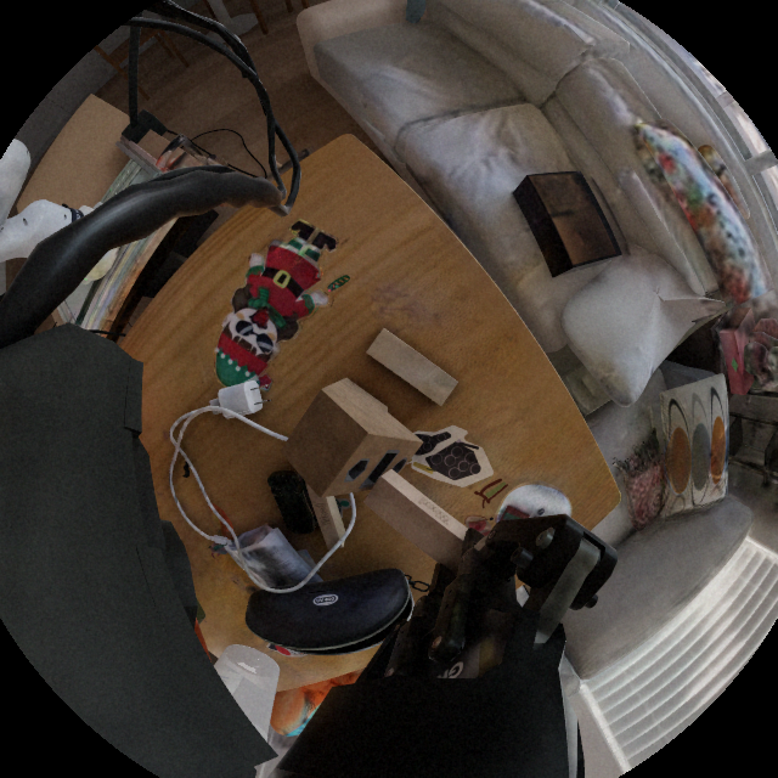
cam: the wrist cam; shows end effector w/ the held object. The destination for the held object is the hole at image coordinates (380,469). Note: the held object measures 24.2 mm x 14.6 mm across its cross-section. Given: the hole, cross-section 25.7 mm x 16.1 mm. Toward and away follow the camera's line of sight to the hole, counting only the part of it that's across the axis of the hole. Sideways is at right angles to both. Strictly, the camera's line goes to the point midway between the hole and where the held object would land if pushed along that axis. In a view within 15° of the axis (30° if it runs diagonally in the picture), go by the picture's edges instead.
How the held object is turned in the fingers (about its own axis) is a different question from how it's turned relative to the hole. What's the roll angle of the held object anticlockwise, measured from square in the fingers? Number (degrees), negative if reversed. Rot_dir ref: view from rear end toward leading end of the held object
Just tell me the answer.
12
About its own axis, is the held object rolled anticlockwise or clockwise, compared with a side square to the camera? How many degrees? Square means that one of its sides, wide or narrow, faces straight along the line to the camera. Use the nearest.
anticlockwise, 35 degrees
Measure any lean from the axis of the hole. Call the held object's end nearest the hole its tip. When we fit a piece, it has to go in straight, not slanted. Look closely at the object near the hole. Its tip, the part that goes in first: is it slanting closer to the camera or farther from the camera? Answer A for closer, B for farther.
A
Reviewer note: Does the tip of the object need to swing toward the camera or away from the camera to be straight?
The tip needs to swing 7° away from the camera.
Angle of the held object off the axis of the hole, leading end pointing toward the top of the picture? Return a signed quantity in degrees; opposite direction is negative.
-3
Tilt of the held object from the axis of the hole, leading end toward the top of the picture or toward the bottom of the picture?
down
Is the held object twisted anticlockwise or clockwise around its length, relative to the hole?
anticlockwise
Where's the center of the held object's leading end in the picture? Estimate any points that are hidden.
[377, 485]
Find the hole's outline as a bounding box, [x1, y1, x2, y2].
[362, 453, 397, 485]
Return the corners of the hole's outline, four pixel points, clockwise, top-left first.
[386, 453], [397, 453], [373, 483], [362, 485]
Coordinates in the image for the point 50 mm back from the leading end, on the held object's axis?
[439, 535]
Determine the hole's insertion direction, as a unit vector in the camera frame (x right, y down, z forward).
[-0.70, -0.55, 0.45]
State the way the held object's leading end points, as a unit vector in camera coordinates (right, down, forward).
[-0.76, -0.56, 0.33]
